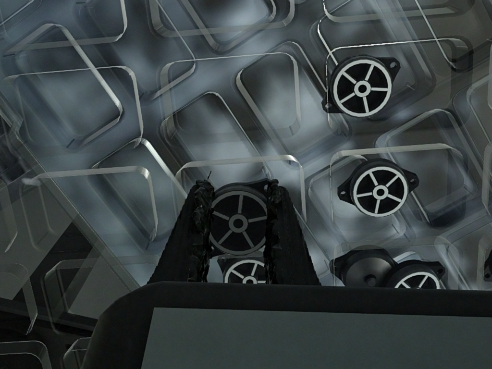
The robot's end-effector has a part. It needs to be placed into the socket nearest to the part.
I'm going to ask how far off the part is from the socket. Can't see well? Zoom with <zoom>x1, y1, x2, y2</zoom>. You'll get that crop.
<zoom>90, 20, 340, 270</zoom>
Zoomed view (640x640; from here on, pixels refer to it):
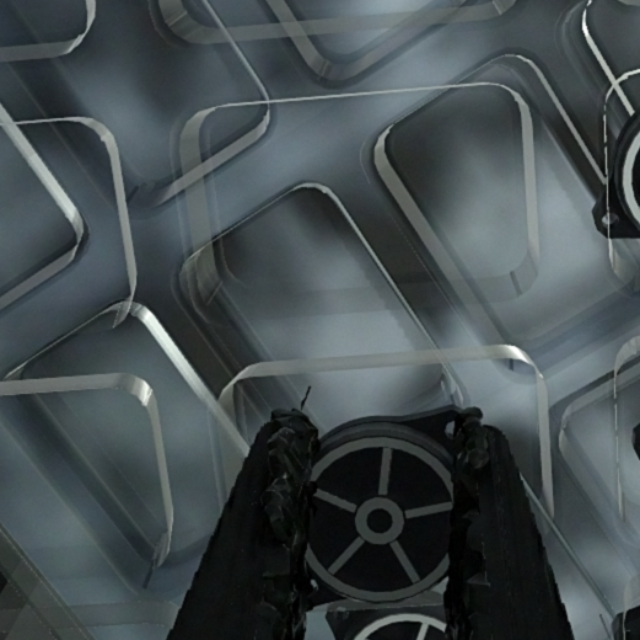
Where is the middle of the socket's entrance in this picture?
(386, 467)
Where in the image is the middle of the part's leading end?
(381, 503)
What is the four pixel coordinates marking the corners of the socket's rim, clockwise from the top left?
(207, 380), (547, 355), (558, 552), (234, 573)
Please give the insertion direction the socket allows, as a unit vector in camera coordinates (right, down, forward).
[0.03, -0.35, 0.94]
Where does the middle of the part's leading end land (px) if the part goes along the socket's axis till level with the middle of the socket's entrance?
(390, 411)
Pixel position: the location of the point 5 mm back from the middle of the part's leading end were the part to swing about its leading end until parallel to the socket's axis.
(379, 522)
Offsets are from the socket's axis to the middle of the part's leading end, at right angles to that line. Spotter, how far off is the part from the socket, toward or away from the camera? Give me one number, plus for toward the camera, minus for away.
+7.6 mm
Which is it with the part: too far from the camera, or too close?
Too close to the camera, 7.6 mm.
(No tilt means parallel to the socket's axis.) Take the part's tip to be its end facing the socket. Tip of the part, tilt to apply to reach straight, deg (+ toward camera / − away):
8°
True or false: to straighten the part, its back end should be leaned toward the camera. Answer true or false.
false
